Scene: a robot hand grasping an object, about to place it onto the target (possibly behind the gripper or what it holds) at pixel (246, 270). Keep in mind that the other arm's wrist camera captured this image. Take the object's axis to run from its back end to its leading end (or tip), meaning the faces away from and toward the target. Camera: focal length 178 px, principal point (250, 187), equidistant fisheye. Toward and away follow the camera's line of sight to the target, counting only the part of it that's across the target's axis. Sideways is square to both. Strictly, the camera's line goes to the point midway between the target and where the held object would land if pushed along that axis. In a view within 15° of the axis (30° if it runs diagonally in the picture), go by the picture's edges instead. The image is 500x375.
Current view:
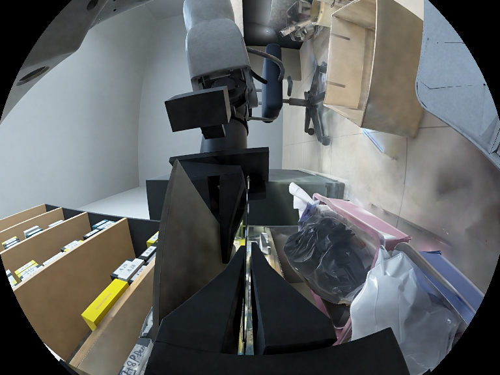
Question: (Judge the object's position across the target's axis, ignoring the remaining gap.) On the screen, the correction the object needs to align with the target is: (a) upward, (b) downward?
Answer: (a) upward
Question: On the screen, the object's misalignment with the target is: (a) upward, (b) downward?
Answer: (b) downward
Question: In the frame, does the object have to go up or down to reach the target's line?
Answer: It has to go up in the frame.
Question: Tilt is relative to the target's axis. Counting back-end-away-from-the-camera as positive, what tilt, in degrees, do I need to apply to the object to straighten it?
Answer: -5 degrees
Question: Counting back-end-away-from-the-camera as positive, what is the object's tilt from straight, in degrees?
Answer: 5 degrees
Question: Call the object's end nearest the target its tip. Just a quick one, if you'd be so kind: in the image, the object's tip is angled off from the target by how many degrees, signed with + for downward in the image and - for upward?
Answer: -4°
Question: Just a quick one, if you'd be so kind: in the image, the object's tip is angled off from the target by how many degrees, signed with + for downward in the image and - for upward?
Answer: -4°
